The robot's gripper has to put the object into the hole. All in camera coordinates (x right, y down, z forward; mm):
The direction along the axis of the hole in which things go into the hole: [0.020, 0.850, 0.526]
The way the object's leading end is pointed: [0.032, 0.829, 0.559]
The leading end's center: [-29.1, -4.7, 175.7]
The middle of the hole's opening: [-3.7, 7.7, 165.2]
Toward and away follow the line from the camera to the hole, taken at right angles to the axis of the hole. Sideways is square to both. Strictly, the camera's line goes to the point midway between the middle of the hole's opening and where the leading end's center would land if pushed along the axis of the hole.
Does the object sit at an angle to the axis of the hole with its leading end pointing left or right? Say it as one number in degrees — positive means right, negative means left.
0.9
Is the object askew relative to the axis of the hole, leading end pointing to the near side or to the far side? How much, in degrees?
Far side, 2.1°
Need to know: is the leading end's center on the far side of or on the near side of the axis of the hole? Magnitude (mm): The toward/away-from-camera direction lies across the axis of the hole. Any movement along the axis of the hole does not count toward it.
Far side, 18.6 mm
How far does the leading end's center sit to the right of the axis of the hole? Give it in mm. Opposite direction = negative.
-23.2
